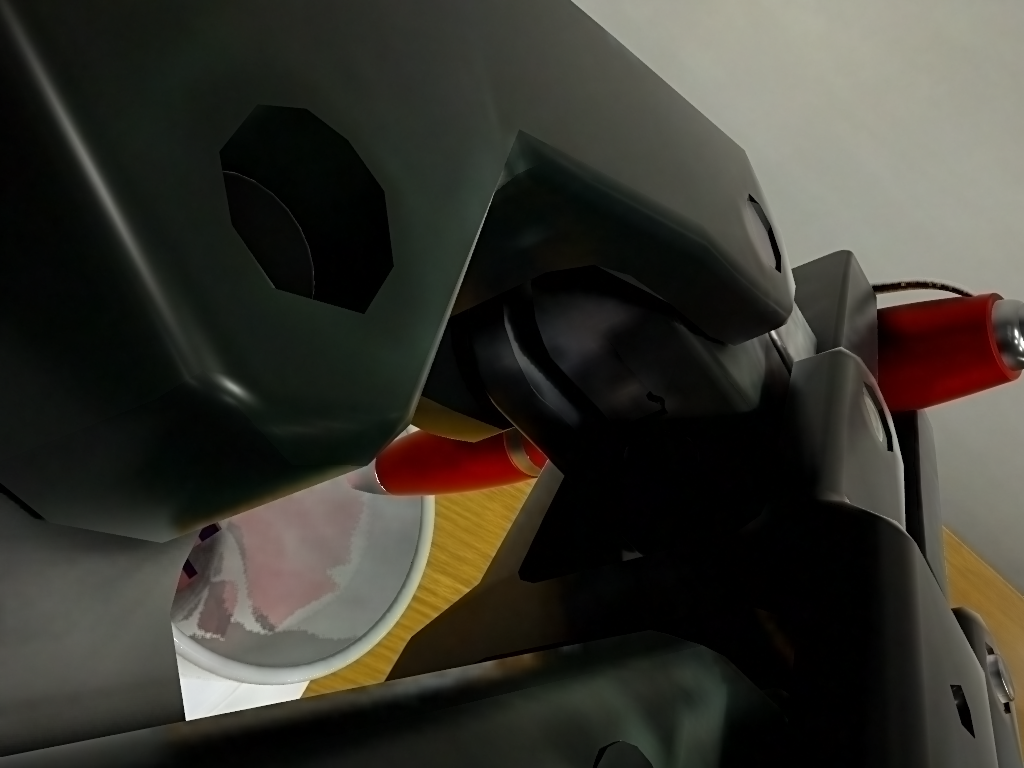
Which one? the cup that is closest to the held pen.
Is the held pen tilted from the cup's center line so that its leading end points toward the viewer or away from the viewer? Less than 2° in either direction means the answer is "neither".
neither

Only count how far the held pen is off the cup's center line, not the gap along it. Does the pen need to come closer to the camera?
No.

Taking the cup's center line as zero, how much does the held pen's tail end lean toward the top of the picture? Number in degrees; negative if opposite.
-1
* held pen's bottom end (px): [353, 478]
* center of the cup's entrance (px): [292, 491]
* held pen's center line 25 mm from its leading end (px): [431, 461]
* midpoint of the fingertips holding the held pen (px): [813, 365]
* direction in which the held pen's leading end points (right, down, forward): [-0.68, 0.19, 0.71]
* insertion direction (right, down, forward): [-0.68, 0.21, 0.71]
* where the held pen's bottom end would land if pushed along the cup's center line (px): [248, 504]
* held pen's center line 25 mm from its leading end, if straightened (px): [430, 459]
